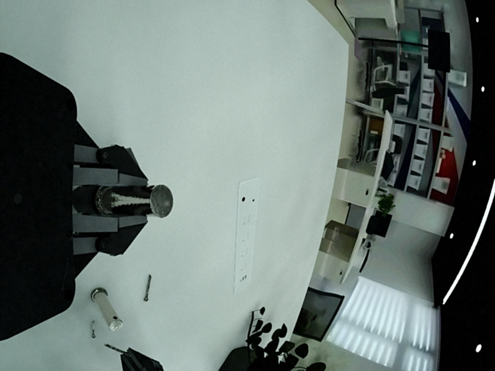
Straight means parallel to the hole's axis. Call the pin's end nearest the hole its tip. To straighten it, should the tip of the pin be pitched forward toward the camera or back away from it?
The tip should be pitched back away from the camera.
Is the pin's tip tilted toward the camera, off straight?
Yes.
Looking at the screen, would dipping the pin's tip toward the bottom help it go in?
No
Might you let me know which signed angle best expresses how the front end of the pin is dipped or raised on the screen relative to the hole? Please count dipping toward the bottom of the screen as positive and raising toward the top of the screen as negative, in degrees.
+4°
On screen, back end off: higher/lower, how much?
Higher, 4°
